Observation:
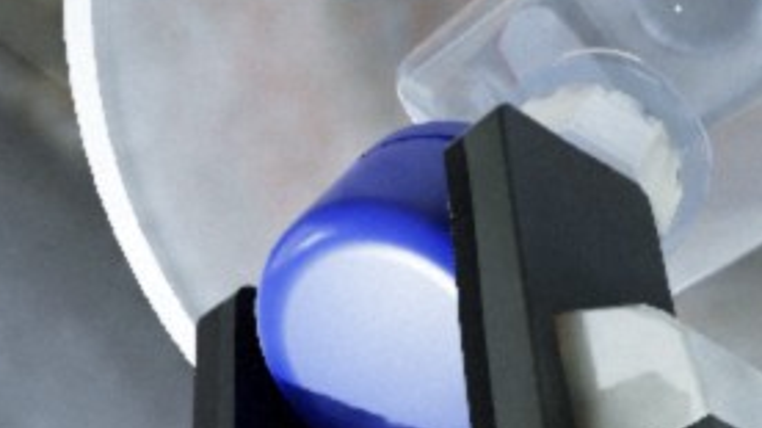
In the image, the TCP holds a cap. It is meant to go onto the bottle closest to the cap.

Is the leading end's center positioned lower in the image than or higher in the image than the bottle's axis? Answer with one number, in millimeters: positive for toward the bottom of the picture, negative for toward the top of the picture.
-3.7
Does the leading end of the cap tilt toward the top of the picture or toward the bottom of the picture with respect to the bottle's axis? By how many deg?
up, 7°
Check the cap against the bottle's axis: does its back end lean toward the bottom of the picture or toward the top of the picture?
down
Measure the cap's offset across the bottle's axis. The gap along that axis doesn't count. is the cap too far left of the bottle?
yes
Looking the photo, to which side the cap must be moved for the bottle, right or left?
Right
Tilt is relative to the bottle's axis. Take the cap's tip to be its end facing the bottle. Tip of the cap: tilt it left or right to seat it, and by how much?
Left by 6°
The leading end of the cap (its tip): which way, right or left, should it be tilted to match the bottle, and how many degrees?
Left, 6°
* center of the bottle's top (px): [559, 217]
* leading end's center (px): [466, 255]
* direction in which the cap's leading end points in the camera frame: [0.43, -0.33, 0.84]
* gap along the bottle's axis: 25.2 mm
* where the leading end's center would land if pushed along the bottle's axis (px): [518, 185]
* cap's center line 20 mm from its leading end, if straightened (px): [411, 328]
